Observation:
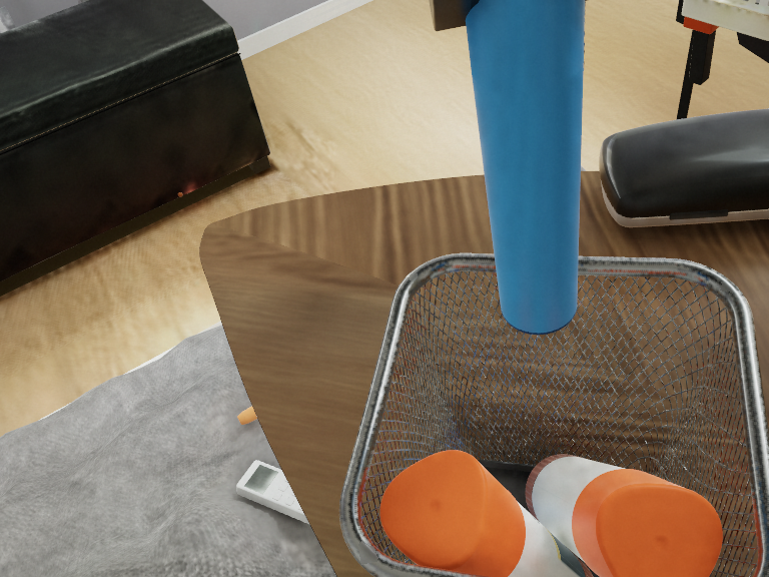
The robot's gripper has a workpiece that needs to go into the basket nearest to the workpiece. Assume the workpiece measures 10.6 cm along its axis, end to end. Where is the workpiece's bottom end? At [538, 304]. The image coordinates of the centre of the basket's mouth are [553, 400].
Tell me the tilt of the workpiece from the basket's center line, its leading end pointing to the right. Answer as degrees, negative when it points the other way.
+1
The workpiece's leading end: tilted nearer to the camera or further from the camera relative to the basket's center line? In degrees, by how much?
1 degree nearer
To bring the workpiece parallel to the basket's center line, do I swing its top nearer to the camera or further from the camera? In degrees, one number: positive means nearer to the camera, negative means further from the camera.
+1
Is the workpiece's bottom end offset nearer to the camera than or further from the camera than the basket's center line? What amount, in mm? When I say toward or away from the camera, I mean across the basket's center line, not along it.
8 mm further
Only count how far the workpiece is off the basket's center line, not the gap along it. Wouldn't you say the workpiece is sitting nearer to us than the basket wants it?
No
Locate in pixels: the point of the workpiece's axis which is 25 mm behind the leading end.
[534, 226]
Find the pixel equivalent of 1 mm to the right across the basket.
4.1
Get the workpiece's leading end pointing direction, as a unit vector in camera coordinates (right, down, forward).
[0.19, 0.65, 0.73]
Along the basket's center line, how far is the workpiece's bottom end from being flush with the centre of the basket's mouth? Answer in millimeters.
29 mm
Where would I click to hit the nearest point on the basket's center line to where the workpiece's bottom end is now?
[553, 333]
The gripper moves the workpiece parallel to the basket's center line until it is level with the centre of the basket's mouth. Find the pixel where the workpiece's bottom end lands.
[539, 372]
